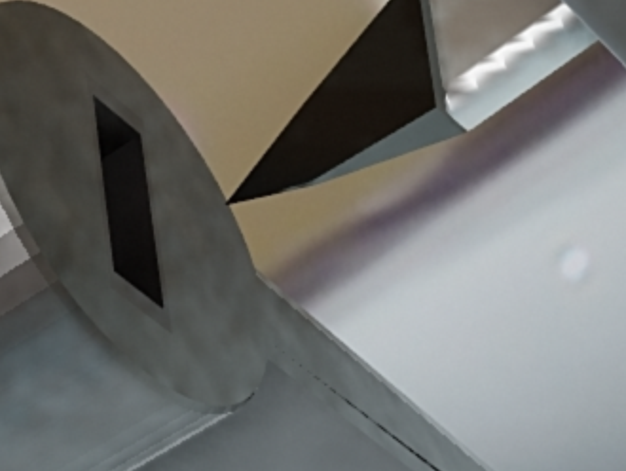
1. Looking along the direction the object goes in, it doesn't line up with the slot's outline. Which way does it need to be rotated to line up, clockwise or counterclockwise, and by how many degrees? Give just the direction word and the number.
counterclockwise 6
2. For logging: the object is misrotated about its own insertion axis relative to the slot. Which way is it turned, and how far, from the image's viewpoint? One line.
clockwise 6 degrees
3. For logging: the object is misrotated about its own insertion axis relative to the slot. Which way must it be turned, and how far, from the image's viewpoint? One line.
counterclockwise 6 degrees
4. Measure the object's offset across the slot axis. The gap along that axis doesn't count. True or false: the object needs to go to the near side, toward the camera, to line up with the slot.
True
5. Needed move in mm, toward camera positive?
1.4 mm
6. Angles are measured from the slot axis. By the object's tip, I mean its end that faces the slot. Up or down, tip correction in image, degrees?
Up 4°
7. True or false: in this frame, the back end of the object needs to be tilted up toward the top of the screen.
False
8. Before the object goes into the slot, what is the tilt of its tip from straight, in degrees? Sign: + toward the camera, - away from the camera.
-4°
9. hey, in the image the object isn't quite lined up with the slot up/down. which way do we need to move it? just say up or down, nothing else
up
